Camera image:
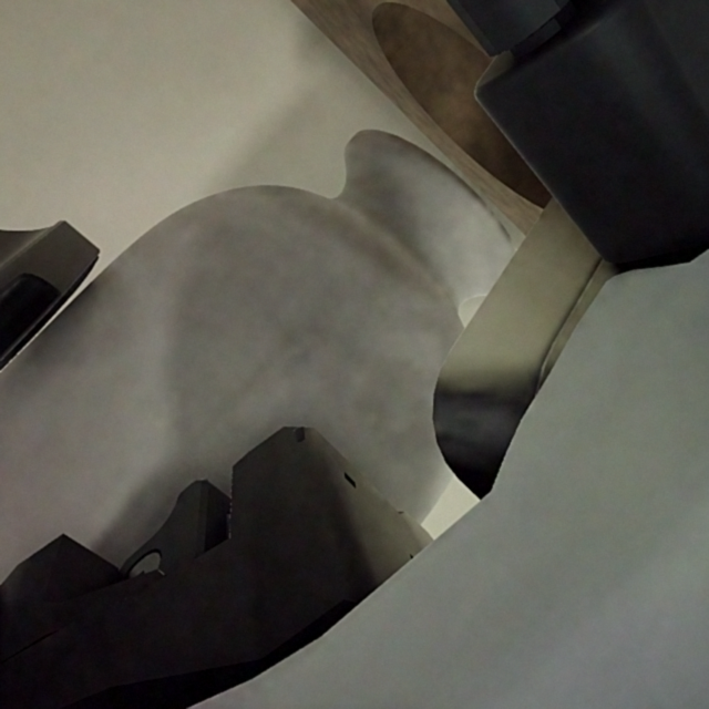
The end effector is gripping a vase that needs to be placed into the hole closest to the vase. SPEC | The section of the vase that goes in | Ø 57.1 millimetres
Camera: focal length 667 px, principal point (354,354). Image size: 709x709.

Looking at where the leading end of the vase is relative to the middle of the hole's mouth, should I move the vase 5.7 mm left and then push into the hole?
Not yet. Swing the vase's rear end 13 degrees to the far side, pivoting on its leading end. Then make that move, and slide it straight in.
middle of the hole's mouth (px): (480,120)
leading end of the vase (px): (432,214)
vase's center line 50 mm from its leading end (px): (274,393)
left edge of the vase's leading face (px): (351,139)
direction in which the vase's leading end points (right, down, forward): [0.65, -0.75, 0.13]
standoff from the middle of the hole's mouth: 20.7 mm
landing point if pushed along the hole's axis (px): (500,139)
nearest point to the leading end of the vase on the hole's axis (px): (412,196)
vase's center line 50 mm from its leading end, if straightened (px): (277,387)
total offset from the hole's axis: 5.7 mm
